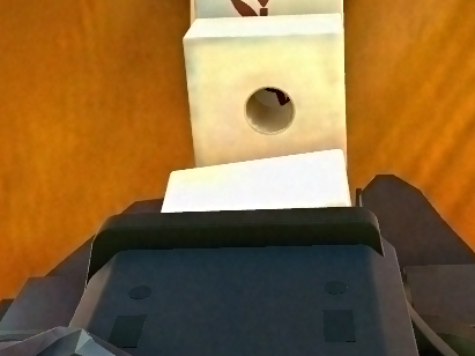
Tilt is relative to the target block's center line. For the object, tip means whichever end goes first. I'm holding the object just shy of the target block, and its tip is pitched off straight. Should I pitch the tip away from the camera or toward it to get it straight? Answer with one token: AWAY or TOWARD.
AWAY
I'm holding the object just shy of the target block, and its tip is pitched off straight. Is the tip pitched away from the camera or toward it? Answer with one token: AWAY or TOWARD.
TOWARD
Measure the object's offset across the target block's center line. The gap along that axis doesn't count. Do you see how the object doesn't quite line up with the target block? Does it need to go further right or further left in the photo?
It needs to go further left.
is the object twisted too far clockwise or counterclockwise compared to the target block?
counterclockwise
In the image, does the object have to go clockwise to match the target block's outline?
Yes.
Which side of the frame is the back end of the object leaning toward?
Right
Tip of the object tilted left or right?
Left
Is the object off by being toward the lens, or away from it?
Away from the lens, 17.6 mm.
